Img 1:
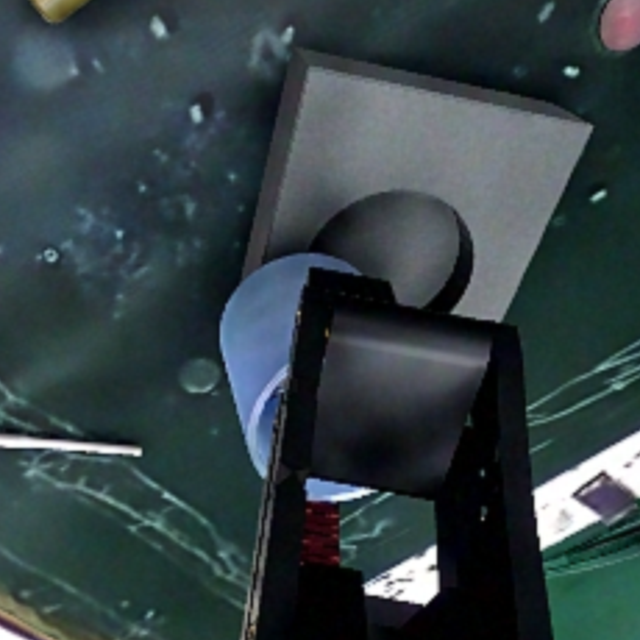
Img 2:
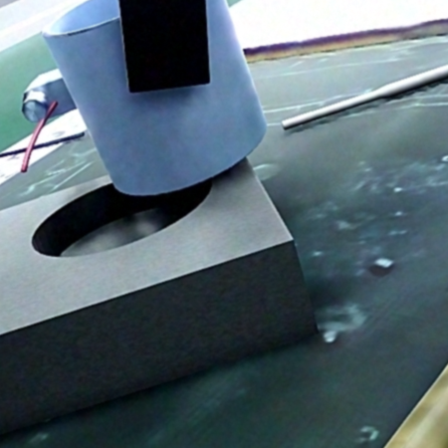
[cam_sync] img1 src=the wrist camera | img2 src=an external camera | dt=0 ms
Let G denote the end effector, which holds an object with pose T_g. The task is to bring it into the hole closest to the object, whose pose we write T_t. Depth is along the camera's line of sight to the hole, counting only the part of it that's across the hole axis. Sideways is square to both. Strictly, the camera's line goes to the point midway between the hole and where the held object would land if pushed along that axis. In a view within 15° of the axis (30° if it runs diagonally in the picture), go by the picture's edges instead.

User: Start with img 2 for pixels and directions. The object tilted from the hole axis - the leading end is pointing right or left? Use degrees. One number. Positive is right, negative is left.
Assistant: 4.1
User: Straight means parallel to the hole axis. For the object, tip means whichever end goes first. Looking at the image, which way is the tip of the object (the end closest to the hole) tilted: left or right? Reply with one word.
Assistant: right
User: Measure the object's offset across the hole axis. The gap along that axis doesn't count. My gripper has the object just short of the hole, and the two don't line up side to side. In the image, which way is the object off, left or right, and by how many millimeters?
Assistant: Right, 27.3 mm
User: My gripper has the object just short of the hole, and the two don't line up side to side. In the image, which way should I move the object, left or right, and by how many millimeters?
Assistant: Left, 27.3 mm
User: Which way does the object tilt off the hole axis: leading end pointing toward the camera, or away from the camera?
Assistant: away
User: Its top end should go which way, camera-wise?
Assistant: Away from the camera.
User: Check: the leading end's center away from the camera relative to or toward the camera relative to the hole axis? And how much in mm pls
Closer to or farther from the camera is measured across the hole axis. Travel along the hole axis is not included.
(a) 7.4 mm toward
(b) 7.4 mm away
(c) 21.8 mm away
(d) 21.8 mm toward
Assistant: c
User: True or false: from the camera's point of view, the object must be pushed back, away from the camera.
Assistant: False
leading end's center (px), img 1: (299, 328)
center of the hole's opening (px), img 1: (387, 274)
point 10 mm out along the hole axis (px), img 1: (396, 289)
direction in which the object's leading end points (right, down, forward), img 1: [-0.21, -0.49, 0.85]
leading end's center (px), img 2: (188, 152)
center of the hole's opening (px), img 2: (120, 209)
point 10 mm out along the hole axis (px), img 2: (110, 181)
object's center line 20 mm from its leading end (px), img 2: (167, 99)
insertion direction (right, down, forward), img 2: [0.30, 0.85, 0.43]
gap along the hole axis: 3.8 mm
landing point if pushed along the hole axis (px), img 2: (192, 162)
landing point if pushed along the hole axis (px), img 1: (297, 322)
